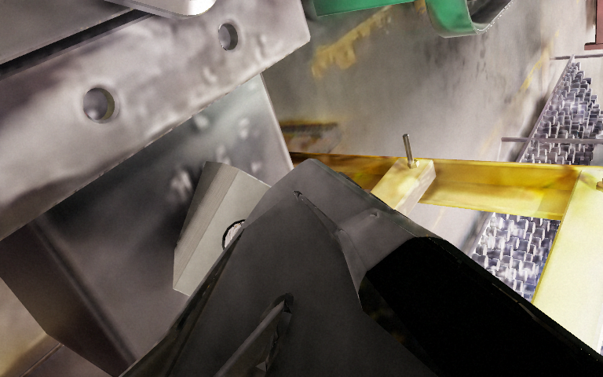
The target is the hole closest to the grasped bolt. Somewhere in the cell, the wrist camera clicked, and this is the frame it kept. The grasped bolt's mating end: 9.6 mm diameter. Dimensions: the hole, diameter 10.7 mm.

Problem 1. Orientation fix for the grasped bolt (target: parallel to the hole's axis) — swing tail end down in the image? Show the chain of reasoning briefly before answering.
Leading end at (244, 242)
10 mm back along its center line: (258, 243)
If it were straight, that would be at (251, 252)
The difference has a component of 8.7 px up in the image
At about 4.71 px/mm, that's 8.7 / 4.71 = 1.8 mm
Its tail end leans asin(1.8 / 10) = 10° that way, so its leading end points down in the image
=> Yes

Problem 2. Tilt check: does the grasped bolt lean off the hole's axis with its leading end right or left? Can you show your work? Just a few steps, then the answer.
Leading end at (244, 242)
10 mm back along its center line: (258, 243)
If it were straight, that would be at (251, 252)
The difference has a component of 7.4 px right
At about 4.76 px/mm, that's 7.4 / 4.76 = 1.6 mm
Its tail end leans asin(1.6 / 10) = 9° that way, so its leading end points left
=> Left

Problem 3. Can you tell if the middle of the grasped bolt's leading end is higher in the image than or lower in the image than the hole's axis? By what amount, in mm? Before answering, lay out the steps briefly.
Leading end at (244, 242), hole at (245, 242)
Gap along the axis ≈ 2.4 mm
Pushed straight in, it lands at (243, 240)
Its miss has a component of 1.3 px up in the image
Scale that way ≈ 4.21 px/mm
Offset = 1.3 / 4.21 = 0.3 mm
=> 0.3 mm higher

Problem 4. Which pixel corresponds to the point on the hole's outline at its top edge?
(244, 219)

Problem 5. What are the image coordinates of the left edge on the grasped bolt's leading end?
(223, 244)

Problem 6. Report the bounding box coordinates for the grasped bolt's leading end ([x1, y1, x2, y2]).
[223, 221, 264, 264]

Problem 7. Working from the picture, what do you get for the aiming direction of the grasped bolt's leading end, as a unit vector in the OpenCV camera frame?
[-0.40, 0.10, 0.91]

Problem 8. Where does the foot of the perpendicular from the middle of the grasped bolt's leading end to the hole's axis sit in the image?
(246, 244)
